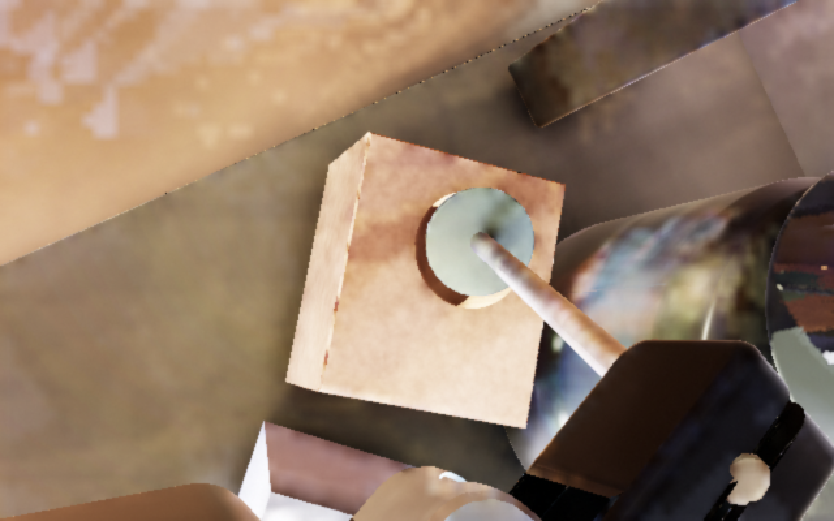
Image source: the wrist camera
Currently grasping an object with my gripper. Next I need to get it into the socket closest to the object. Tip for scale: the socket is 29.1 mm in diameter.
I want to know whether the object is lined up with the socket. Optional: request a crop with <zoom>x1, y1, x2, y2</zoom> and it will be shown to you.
<zoom>290, 0, 800, 510</zoom>
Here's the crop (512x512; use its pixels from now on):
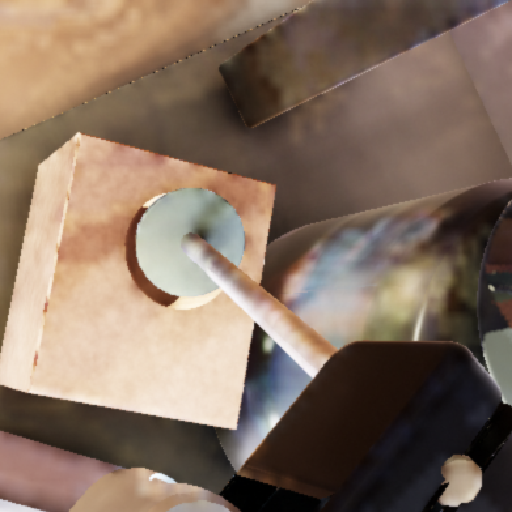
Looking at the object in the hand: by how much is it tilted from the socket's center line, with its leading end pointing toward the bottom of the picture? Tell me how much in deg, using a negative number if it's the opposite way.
-13
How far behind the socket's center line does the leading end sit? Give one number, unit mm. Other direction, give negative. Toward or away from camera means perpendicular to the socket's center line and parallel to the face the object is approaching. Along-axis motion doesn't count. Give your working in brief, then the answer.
Leading end at [189, 242], socket at [181, 250]
Gap along the axis ≈ 10.1 mm
Pushed straight in, it lands at [174, 246]
Its miss has a component of 6.1 px toward the viewer
Scale that way ≈ 3.79 px/mm
Offset = 6.1 / 3.79 = 1.6 mm
=> -1.6
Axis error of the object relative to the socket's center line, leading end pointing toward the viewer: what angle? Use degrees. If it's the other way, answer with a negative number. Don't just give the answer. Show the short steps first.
Leading end at [189, 242]
50 mm back along its center line: [241, 289]
If it were straight, that would be at [291, 215]
The difference has a component of 59.8 px toward the viewer
At about 4.95 px/mm, that's 59.8 / 4.95 = 12.1 mm
Its back end leans asin(12.1 / 50) = 14° that way, so its leading end points away from the viewer
=> -14
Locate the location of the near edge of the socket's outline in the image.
[126, 263]
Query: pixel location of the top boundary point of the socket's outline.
[166, 192]
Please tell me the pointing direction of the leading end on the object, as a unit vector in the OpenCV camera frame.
[-0.12, -0.19, 0.97]
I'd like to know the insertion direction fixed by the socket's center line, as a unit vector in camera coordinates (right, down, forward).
[-0.31, 0.08, 0.95]
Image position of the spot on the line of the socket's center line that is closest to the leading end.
[197, 246]
